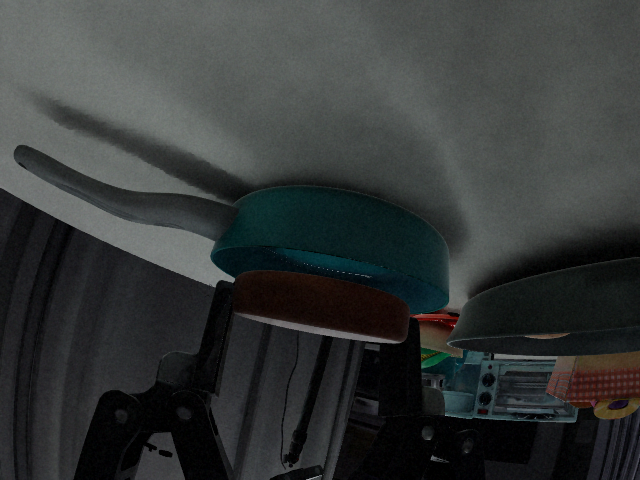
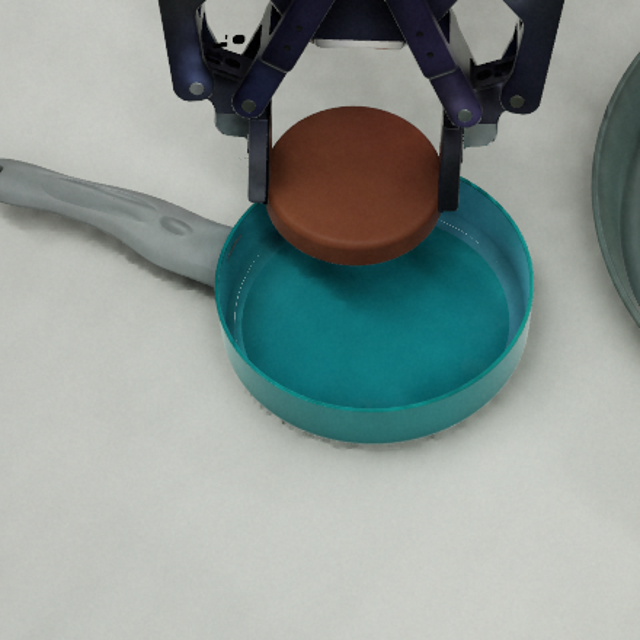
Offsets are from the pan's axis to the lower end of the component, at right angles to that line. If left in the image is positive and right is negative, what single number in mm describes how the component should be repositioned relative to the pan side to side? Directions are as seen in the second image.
-6.0 mm
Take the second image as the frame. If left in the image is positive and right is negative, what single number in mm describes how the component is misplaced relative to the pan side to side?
+6.0 mm
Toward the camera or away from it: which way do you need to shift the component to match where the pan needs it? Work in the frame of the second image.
Toward
